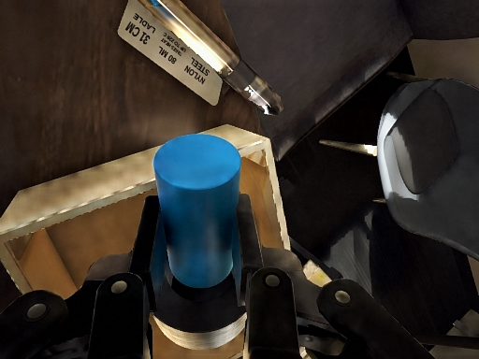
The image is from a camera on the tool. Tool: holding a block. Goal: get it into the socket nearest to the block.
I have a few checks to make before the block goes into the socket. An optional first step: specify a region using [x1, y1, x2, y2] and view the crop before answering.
[80, 109, 330, 359]
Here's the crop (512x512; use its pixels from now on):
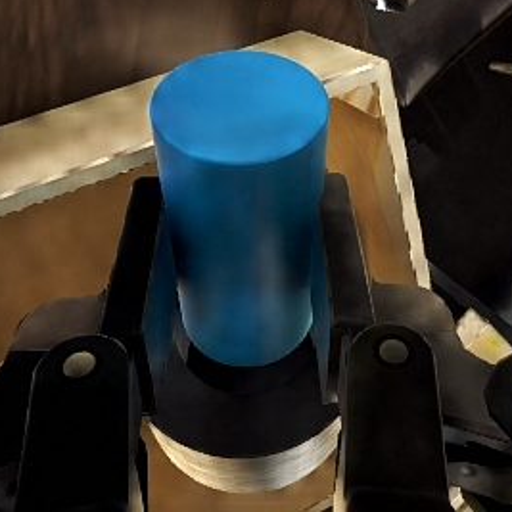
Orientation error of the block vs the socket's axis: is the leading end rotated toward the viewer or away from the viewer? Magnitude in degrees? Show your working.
If it were straight, the block would be seen about 23° from end-on
It's seen about 34° from end-on
Its rear end leans 34 - 23 = 11° away from the viewer, so its leading end points toward the viewer
Answer: Toward, 11°
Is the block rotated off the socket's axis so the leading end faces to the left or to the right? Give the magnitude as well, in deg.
Left, 1°
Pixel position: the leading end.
(249, 308)
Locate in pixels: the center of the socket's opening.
(248, 319)
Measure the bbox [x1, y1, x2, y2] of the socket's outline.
[174, 254, 320, 394]
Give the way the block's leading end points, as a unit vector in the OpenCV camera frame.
[-0.06, 0.74, 0.67]
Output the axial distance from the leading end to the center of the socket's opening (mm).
6.4 mm
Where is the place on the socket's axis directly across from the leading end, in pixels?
(247, 308)
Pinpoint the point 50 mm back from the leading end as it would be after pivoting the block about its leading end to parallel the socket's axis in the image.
(239, 186)
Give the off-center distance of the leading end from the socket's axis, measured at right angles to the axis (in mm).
0.4 mm
